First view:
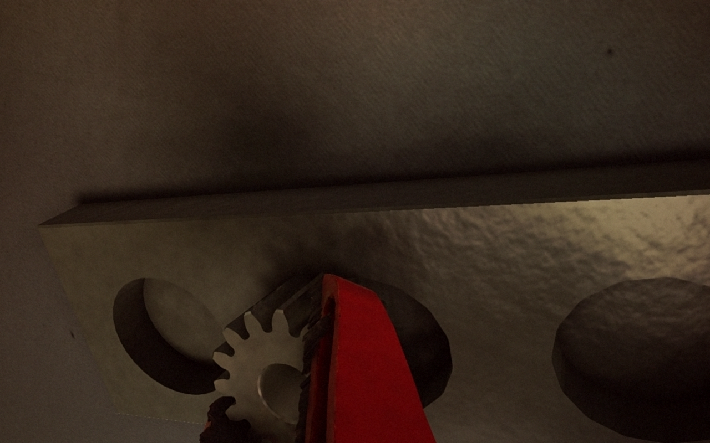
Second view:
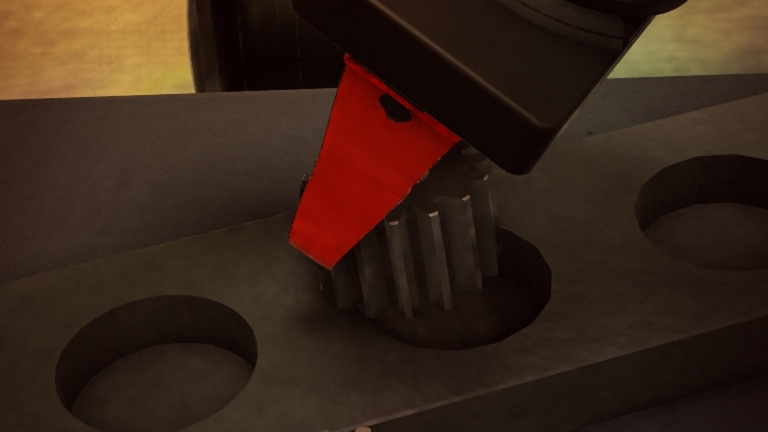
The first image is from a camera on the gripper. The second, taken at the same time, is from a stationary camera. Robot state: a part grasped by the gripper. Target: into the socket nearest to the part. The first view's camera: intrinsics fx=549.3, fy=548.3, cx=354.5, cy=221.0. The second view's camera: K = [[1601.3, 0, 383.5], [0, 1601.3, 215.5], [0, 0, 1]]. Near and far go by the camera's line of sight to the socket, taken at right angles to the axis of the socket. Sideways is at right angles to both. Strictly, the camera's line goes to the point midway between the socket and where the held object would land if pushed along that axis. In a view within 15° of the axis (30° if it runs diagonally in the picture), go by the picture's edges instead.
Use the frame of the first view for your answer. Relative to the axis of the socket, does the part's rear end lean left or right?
left

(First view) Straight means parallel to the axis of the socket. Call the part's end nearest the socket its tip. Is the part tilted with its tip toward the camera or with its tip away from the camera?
It's tilted 4.8° with its tip away from the camera.

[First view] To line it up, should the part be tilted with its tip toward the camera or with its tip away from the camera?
Tilt it 4.8° with its tip toward the camera.

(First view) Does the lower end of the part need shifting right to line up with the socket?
yes

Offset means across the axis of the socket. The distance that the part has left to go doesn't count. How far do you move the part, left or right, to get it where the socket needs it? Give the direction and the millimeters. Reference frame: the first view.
9.7 mm right
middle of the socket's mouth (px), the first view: (370, 349)
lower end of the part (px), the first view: (333, 342)
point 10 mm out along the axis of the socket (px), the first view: (358, 372)
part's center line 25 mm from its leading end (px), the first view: (287, 393)
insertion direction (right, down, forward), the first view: [0.34, -0.40, 0.85]
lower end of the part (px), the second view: (410, 266)
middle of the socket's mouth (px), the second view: (453, 283)
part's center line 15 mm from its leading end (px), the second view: (401, 210)
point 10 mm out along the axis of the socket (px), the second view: (451, 249)
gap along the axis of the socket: 4.1 mm
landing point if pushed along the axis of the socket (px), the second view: (412, 279)
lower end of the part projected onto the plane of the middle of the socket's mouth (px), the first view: (338, 333)

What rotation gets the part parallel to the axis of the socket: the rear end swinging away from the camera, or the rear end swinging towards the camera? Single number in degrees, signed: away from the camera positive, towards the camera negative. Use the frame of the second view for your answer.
-6.4

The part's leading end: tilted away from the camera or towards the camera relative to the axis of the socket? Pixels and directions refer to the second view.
towards
